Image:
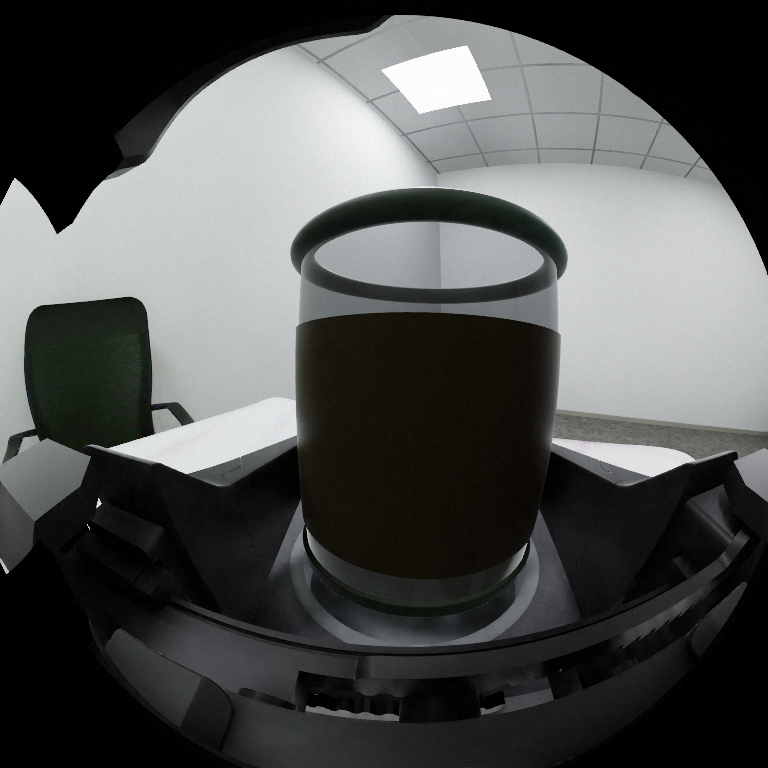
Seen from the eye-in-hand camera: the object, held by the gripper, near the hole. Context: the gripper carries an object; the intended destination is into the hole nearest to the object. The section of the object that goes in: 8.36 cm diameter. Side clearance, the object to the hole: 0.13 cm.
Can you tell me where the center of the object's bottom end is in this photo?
[416, 536]

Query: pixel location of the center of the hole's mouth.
[416, 548]

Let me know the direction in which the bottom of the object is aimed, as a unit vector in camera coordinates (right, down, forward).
[-0.03, 1.00, 0.07]

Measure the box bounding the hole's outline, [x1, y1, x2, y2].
[303, 491, 526, 644]

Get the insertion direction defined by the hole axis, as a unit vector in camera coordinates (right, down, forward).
[0.01, 0.98, 0.20]

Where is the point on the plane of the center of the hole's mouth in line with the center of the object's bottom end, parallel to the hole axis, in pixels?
[416, 548]

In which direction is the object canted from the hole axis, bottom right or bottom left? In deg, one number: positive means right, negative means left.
-0.9

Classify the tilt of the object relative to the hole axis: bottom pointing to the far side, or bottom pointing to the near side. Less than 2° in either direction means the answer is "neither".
near side

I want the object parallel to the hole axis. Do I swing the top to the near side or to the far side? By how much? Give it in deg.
near side, 7.6°

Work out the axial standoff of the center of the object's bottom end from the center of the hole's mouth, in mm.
6.3 mm
